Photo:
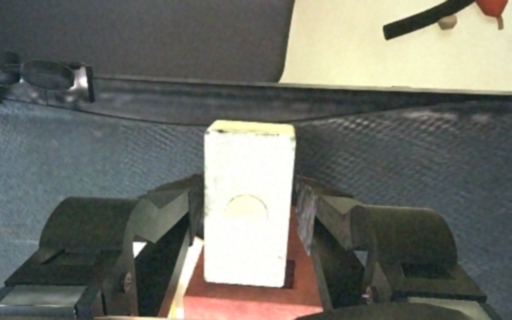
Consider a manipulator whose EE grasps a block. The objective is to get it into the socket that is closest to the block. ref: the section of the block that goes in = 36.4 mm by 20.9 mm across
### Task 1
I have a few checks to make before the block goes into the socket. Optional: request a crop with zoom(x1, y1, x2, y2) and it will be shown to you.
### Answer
zoom(110, 60, 370, 320)
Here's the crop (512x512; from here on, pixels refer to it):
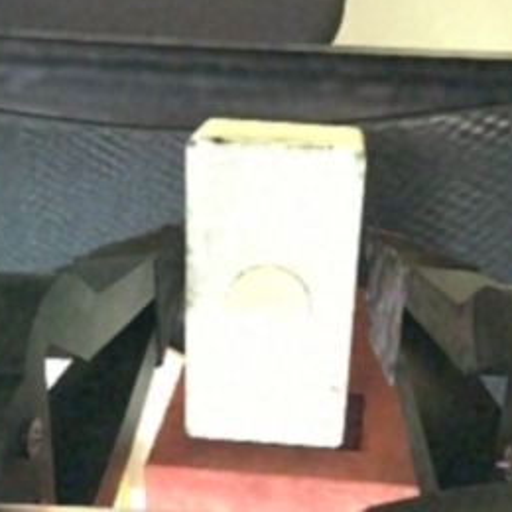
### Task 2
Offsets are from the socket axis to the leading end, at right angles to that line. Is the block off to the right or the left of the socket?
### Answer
It's off to the left.
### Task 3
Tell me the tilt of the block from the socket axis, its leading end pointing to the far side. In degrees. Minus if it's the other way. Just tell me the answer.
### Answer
-2
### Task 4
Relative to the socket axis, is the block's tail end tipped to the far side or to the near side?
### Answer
Far side
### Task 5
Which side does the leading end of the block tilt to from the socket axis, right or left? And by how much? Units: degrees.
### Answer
0°
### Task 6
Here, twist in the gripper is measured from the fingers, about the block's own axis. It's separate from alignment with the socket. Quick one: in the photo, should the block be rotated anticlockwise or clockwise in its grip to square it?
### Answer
It should be rotated anticlockwise in its grip.
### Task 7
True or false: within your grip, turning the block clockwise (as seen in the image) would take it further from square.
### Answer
True
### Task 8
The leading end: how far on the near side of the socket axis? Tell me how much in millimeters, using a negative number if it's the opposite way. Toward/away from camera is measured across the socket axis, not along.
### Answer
4.9
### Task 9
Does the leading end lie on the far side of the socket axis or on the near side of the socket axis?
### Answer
Near side
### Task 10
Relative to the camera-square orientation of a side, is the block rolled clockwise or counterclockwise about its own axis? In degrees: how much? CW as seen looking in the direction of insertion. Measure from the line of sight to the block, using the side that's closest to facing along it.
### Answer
Clockwise, 5°
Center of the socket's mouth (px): (291, 416)
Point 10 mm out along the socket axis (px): (292, 382)
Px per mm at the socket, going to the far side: 2.5
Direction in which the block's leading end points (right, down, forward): [-0.03, 0.95, 0.30]
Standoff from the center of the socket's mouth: 3.4 mm
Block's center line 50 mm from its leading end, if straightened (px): (274, 224)
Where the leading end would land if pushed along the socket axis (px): (267, 427)
